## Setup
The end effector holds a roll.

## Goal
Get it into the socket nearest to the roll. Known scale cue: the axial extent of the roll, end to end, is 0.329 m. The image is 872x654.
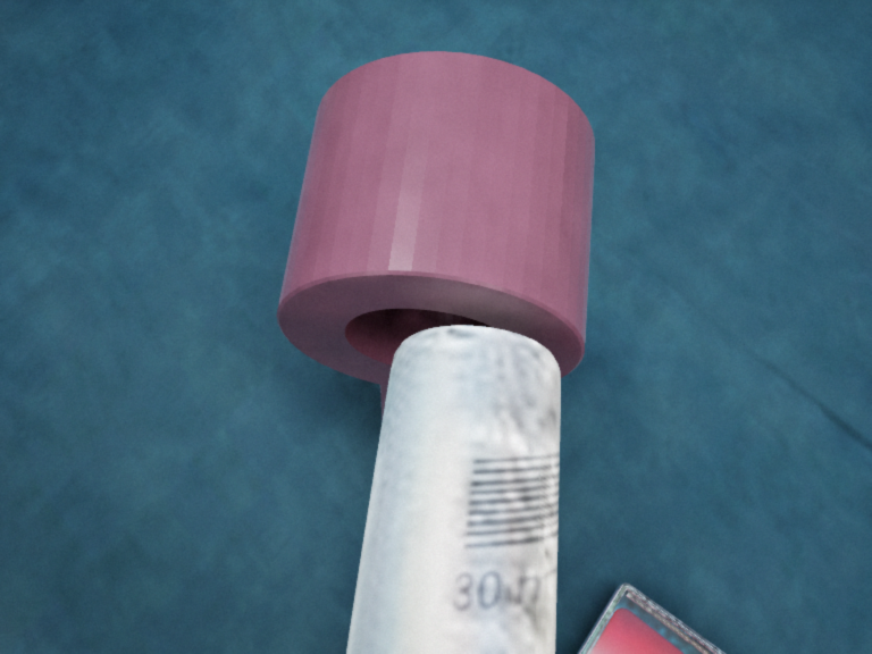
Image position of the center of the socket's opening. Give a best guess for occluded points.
(429, 343)
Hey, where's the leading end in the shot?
(476, 361)
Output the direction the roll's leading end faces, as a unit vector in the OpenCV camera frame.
[0.10, -0.87, 0.48]
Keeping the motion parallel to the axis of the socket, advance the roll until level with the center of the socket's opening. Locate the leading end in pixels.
(479, 331)
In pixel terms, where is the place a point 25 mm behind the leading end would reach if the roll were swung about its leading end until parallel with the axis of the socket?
(464, 477)
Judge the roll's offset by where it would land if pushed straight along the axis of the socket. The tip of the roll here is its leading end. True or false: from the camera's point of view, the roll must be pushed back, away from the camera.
True
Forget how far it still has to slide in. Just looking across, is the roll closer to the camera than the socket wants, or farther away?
closer
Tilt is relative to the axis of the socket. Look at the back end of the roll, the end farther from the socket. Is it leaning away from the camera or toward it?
Toward it
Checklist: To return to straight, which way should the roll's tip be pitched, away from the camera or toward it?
The tip should be pitched 5.4° toward the camera.
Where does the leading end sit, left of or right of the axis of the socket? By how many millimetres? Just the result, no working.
10.7 mm right
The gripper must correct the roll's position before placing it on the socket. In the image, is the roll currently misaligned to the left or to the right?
To the right
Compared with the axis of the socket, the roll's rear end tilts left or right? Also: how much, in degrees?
0.4° right
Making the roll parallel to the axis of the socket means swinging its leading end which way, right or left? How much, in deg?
0.4° right
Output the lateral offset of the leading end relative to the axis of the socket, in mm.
14.7
